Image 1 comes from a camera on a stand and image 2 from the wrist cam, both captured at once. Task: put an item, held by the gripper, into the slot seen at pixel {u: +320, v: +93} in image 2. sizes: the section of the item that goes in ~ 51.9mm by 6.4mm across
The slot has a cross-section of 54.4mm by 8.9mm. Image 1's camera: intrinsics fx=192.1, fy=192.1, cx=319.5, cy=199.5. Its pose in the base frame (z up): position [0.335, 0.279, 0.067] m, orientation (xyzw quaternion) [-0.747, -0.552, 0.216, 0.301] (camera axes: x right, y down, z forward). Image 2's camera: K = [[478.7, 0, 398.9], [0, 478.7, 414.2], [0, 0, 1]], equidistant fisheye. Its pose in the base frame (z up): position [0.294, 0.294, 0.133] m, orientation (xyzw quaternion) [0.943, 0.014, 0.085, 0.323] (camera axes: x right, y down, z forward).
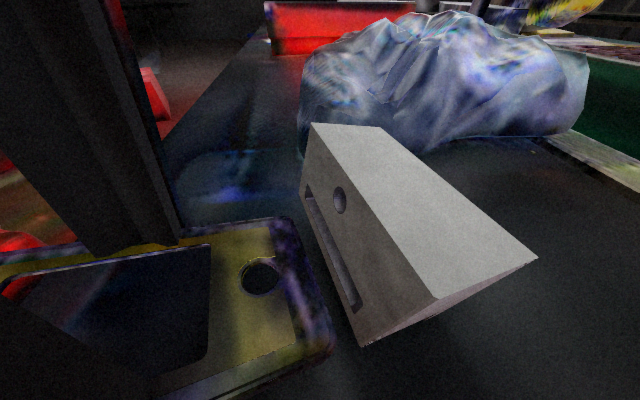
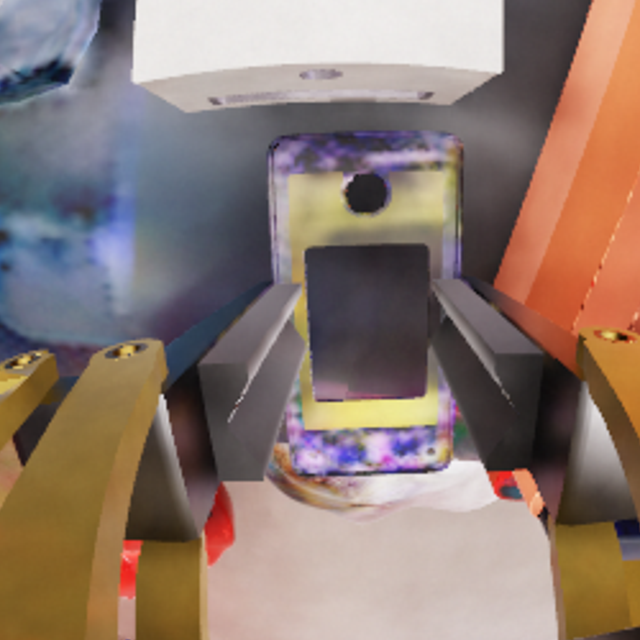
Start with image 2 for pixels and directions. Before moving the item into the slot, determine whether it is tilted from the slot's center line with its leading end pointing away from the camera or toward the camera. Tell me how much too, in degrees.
0 deg
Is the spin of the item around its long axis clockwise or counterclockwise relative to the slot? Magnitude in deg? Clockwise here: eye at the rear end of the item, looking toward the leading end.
Counterclockwise, 5 deg
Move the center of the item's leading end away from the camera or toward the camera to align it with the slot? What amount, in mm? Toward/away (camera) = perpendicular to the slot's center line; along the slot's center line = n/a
Toward, 1.2 mm
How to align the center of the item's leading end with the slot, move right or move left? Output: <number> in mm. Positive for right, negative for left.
-11.7
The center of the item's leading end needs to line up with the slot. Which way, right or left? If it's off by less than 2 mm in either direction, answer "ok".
Left
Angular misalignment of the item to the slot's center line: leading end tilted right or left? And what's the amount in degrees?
Left, 1 deg
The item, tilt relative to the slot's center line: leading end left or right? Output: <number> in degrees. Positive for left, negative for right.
+1
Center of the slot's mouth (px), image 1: (326,235)
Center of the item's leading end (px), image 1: (309,268)
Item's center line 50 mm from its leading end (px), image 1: (127,314)
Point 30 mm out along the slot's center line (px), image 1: (250,249)
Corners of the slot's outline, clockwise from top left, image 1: (308,186), (360,297), (351,307), (305,199)
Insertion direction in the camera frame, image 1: [0.92, -0.09, 0.38]
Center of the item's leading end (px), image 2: (365,132)
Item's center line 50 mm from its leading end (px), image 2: (368,310)
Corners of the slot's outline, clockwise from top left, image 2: (214,97), (427,92), (420,98), (221,104)
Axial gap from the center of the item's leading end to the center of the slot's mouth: 11.0 mm
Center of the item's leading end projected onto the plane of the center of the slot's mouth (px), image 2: (365,93)
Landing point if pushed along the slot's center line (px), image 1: (336,261)
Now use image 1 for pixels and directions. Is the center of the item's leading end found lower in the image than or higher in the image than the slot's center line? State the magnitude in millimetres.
Lower, 10.7 mm
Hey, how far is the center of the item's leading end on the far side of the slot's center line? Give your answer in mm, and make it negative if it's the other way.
-5.0
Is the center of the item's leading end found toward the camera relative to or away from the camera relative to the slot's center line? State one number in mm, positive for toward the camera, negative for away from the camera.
+5.0
